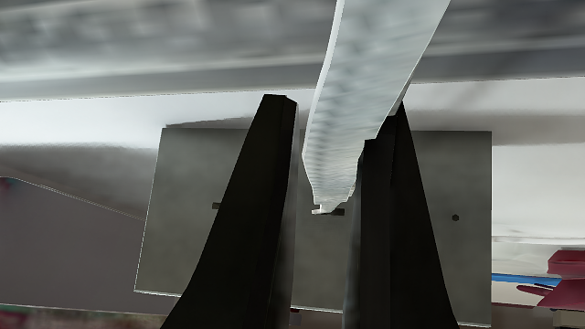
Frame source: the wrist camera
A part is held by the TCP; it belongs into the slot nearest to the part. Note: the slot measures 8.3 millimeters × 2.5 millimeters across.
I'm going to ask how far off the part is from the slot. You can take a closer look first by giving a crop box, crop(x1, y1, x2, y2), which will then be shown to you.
crop(280, 150, 380, 250)
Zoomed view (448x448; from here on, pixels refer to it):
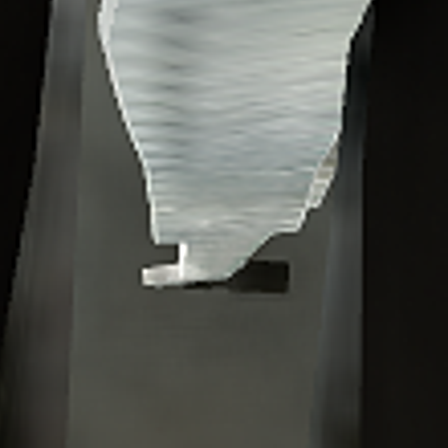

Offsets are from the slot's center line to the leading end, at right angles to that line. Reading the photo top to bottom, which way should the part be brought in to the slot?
Toward the top

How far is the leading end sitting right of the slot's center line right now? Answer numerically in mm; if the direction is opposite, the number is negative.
-2.5

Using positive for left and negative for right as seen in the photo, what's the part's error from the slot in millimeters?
+2.5 mm

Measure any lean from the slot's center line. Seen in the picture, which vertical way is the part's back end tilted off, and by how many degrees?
Down, 7°

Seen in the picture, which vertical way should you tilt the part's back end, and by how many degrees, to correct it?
Up, 7°

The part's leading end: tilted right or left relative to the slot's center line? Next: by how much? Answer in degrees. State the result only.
left, 12 degrees

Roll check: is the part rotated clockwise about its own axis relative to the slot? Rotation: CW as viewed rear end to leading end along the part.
no
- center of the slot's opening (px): [235, 275]
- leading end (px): [187, 275]
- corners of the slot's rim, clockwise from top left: [183, 256], [290, 262], [287, 294], [181, 288]
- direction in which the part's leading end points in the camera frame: [0.04, 0.18, 0.98]
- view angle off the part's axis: 6 degrees
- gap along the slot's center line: 6.3 mm
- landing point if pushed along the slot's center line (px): [203, 292]
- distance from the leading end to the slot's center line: 2.8 mm
